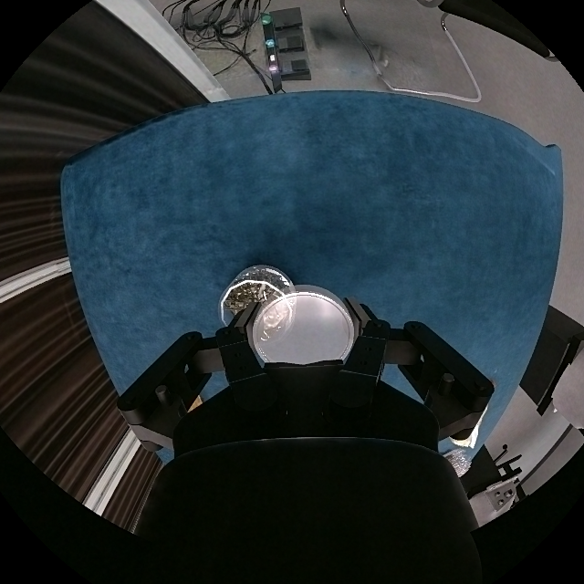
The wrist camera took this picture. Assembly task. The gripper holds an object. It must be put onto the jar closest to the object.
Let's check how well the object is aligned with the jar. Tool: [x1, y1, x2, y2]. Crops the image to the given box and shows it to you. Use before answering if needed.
[190, 160, 470, 440]
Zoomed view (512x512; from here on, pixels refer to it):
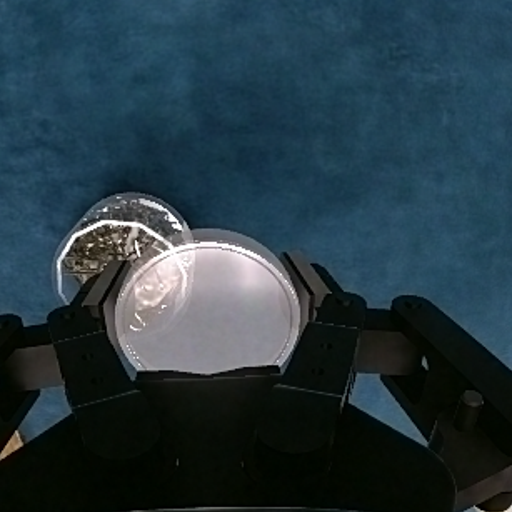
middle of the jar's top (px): (120, 283)
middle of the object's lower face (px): (207, 312)
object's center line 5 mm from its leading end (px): (207, 320)
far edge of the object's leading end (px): (188, 380)
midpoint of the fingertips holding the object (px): (206, 282)
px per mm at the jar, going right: 2.6
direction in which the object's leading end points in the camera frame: [0.03, -0.35, 0.94]
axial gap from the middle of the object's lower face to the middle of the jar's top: 23.4 mm
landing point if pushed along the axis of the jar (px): (207, 281)

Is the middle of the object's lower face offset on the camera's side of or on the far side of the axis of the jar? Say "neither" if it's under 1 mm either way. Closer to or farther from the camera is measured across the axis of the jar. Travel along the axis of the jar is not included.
camera's side

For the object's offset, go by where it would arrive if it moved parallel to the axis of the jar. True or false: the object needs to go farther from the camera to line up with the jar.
True
